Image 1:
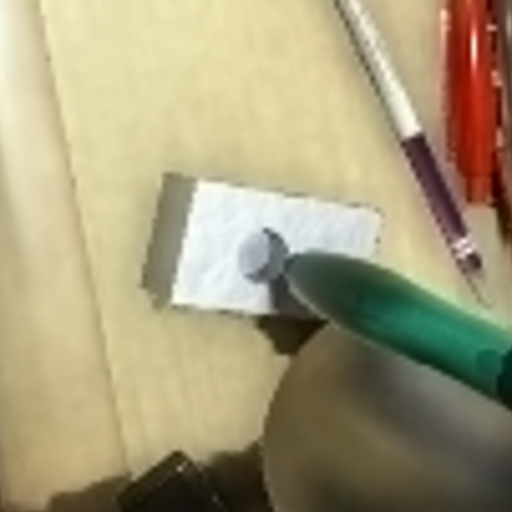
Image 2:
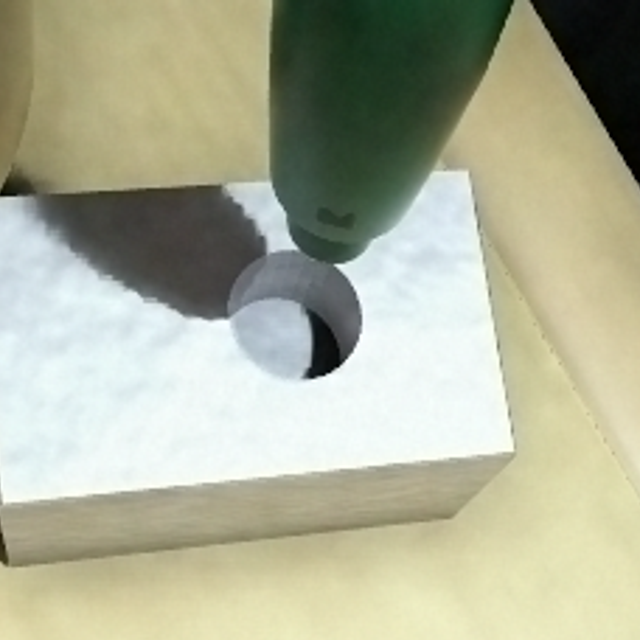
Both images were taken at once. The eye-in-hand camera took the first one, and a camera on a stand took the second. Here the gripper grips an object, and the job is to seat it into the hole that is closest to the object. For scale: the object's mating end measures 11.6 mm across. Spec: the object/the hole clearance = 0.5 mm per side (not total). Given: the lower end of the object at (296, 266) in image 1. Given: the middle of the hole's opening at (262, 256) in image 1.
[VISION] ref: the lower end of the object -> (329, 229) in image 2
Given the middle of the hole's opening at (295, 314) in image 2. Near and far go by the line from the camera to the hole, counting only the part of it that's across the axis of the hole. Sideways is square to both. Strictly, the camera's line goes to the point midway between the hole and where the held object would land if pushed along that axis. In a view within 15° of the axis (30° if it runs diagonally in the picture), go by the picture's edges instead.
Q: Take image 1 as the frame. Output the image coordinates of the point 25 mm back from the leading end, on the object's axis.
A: (344, 289)
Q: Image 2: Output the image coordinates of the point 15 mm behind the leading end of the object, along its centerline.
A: (353, 137)
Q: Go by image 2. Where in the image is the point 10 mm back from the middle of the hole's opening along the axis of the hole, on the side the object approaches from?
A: (310, 275)
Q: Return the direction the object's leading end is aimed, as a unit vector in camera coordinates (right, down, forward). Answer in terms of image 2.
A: [-0.18, 0.16, 0.97]
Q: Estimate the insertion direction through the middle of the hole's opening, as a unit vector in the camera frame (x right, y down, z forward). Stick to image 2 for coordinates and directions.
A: [-0.22, 0.12, 0.97]
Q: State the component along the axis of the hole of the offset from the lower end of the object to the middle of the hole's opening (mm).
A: 21.1 mm
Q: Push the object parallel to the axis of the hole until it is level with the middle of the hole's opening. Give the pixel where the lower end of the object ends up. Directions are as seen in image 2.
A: (295, 318)
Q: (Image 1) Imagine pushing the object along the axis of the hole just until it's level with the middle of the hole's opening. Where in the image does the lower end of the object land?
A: (263, 254)
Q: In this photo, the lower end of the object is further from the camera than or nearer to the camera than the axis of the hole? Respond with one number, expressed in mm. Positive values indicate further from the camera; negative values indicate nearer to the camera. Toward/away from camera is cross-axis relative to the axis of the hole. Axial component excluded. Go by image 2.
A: -0.4
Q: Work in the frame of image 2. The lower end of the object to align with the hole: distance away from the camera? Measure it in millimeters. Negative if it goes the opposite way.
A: 0.4
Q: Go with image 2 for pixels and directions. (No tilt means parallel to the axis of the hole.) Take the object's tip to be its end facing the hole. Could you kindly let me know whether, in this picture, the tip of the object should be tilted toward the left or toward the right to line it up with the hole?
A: The tip should be tilted toward the left.
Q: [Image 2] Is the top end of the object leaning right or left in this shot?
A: Left.
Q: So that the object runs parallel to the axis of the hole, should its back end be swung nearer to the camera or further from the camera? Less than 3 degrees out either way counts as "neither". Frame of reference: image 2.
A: neither
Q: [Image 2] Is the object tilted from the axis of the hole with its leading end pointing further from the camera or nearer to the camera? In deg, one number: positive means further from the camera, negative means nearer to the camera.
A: -1
